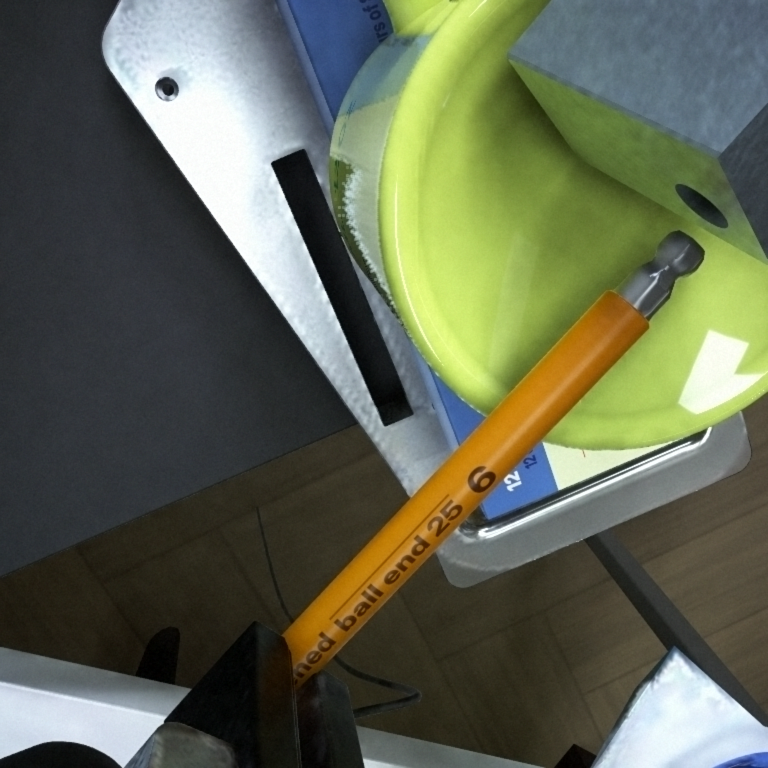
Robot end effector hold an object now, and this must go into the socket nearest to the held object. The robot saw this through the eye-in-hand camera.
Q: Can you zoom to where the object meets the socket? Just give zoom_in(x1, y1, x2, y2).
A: zoom_in(518, 150, 768, 400)
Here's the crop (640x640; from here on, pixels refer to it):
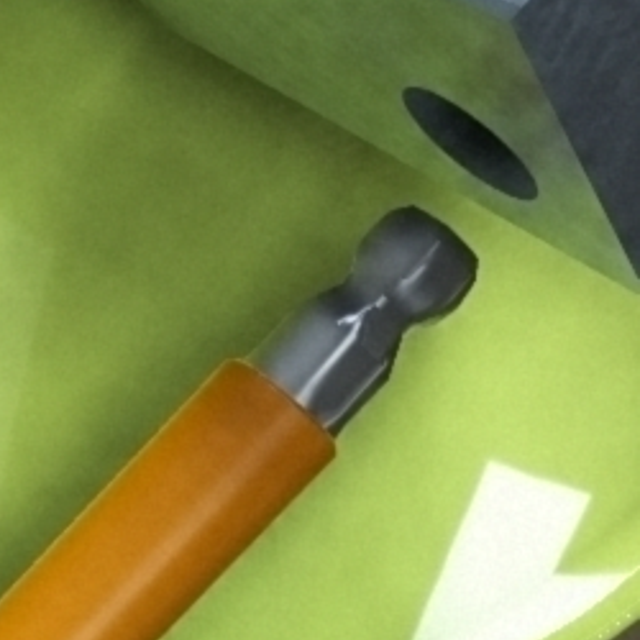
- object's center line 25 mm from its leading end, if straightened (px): (112, 593)
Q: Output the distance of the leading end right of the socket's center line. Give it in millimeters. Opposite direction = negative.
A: 2.2
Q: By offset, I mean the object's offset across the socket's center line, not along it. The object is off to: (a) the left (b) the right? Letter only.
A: b
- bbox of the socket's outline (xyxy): [402, 87, 537, 200]
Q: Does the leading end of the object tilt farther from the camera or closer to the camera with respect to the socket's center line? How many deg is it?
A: 0 degrees
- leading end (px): (445, 235)
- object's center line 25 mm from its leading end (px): (107, 588)
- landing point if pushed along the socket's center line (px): (478, 199)
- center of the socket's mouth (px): (469, 144)
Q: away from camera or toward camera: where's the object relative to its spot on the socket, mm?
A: away from camera, 6.9 mm
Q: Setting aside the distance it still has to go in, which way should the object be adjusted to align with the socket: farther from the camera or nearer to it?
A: Nearer
